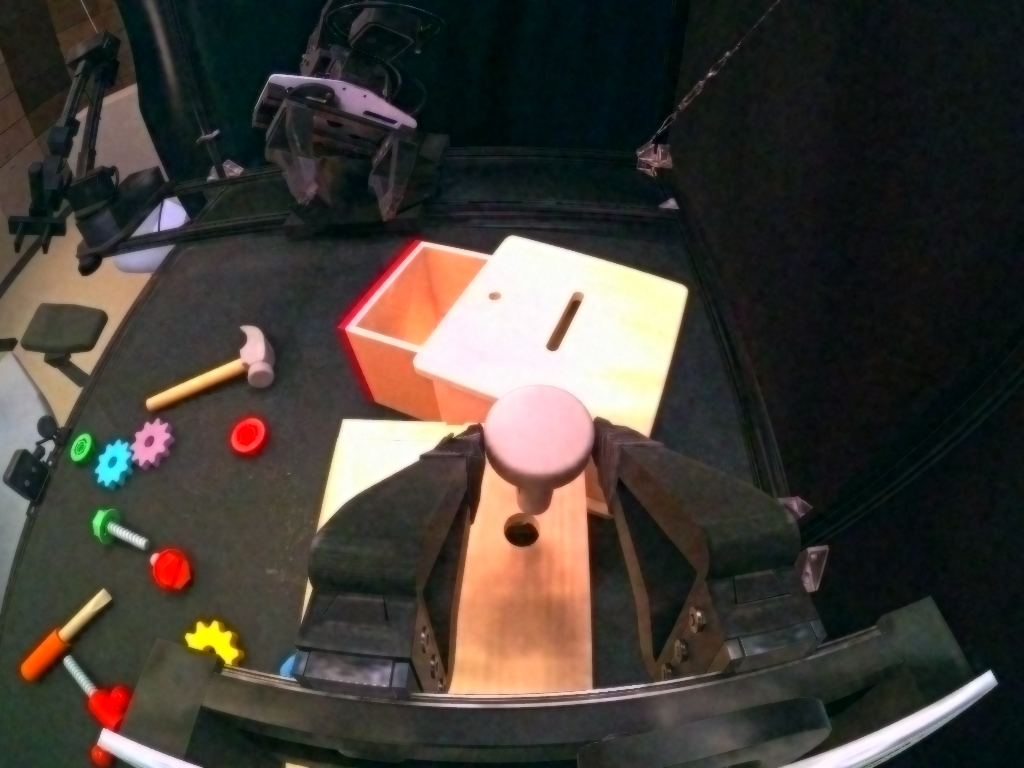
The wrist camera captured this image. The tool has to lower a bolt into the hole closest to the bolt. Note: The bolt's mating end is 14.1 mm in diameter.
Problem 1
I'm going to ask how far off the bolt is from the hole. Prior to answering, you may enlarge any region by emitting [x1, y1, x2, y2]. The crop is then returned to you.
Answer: [450, 440, 590, 580]
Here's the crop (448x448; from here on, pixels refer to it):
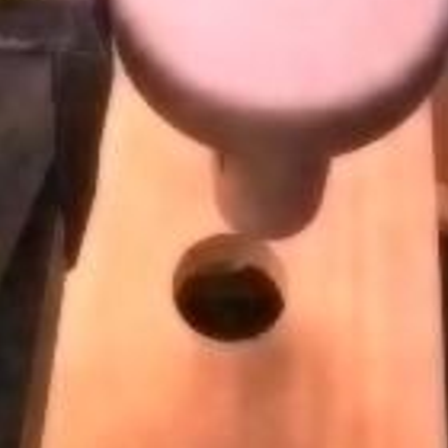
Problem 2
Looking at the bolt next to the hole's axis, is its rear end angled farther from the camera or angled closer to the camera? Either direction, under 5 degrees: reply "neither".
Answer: neither
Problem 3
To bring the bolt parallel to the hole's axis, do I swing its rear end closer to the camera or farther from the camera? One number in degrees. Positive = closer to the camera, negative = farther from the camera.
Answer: +1
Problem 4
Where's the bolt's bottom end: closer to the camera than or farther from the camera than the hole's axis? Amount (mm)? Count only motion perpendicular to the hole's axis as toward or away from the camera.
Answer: Farther, 4.0 mm
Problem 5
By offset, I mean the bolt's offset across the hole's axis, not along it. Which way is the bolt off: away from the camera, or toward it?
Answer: away
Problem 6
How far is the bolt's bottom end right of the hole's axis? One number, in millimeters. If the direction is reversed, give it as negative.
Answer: +4.0
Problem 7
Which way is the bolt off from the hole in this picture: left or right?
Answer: right
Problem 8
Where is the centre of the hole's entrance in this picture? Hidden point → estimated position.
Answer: (230, 286)
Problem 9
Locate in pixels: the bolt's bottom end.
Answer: (268, 192)
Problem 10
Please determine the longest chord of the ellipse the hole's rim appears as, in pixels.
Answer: 117 px
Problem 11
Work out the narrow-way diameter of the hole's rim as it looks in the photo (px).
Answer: 108 px
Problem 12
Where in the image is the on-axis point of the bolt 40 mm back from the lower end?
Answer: (280, 37)
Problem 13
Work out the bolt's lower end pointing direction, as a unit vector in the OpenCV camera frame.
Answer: [0.01, 0.61, 0.79]
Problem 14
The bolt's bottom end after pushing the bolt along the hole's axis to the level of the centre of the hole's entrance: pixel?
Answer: (260, 262)
